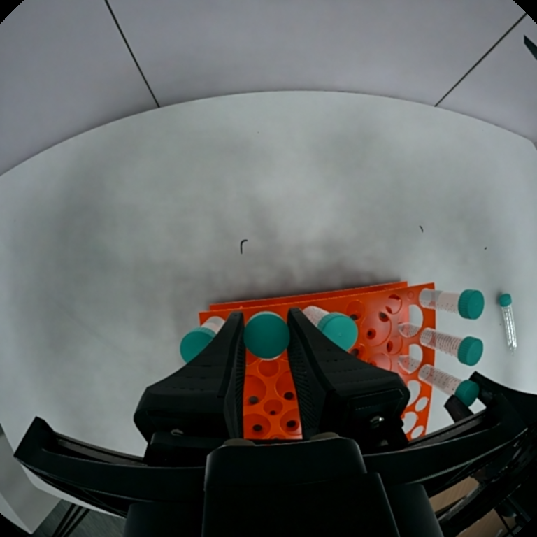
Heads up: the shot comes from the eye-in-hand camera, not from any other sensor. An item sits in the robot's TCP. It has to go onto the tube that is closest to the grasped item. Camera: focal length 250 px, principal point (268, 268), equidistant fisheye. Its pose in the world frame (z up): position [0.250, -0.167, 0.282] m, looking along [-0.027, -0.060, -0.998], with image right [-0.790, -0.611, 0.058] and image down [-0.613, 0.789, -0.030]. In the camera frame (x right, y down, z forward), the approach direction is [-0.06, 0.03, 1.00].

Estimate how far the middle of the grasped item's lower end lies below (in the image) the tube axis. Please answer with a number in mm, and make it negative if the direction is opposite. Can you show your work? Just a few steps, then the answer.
Leading end at (266, 333), tube at (268, 345)
Gap along the axis ≈ 4.6 mm
Pushed straight on, it lands at (265, 331)
Its miss has a component of 14.0 px up in the image
Scale that way ≈ 1.89 px/mm
Offset = 14.0 / 1.89 = 7.4 mm
Answer: -7.4
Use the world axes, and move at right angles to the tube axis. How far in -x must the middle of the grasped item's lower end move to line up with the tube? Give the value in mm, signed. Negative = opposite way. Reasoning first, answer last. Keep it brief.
Move right ≈ 1.3 mm, along [-0.79, -0.61, 0.00]
Move down in the image ≈ 7.4 mm, along [-0.61, 0.79, 0.00]
x: 1.3 × -0.79 + 7.4 × -0.61 = -5.5 mm
Answer: 5.5
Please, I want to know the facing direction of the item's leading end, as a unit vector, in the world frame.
[-0.06, 0.04, -1.00]
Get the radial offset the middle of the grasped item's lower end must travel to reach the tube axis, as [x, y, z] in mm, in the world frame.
[-5.6, 5.0, 0.0]
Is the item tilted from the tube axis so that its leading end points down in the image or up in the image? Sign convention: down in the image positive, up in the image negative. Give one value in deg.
4
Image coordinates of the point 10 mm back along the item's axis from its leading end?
(266, 336)
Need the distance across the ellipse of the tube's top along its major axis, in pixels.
33 px
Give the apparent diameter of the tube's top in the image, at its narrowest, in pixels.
31 px
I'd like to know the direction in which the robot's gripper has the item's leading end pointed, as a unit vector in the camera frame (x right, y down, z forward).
[-0.04, 0.10, 0.99]
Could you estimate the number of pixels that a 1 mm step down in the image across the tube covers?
1.9
